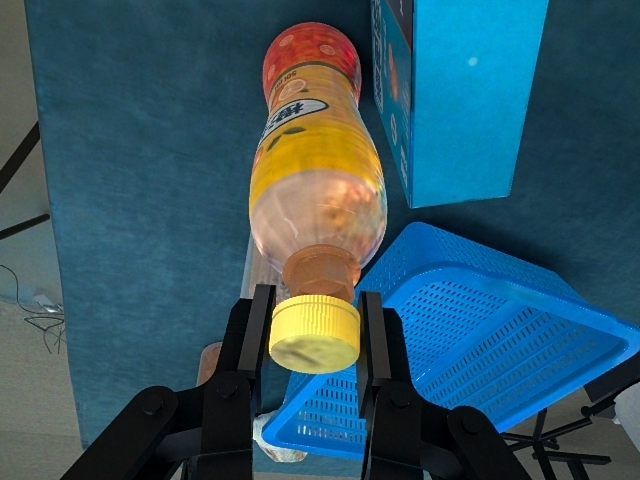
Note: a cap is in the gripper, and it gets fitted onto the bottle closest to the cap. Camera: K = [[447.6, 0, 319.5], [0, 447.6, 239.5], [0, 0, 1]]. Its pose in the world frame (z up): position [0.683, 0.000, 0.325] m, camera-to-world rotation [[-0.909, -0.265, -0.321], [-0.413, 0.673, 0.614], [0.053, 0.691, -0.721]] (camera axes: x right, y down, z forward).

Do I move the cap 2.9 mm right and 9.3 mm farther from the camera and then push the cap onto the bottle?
Not yet. Swing the cap's back end 5 degrees right and 6 degrees closer to the camera, pivoting on its leading end. Then make that move, and push it straight on.

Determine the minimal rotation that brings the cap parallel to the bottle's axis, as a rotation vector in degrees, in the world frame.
[8, -2, 0]

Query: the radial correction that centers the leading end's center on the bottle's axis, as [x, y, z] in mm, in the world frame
[-6.8, 7.0, 0.0]

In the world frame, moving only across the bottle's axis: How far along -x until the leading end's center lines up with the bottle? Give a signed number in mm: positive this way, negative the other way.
6.8
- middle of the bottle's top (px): [322, 298]
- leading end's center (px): [316, 318]
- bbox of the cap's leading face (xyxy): [272, 294, 360, 339]
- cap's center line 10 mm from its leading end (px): [315, 345]
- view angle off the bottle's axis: 51 degrees

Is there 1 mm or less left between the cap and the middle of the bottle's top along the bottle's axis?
no
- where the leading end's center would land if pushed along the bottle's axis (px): [314, 283]
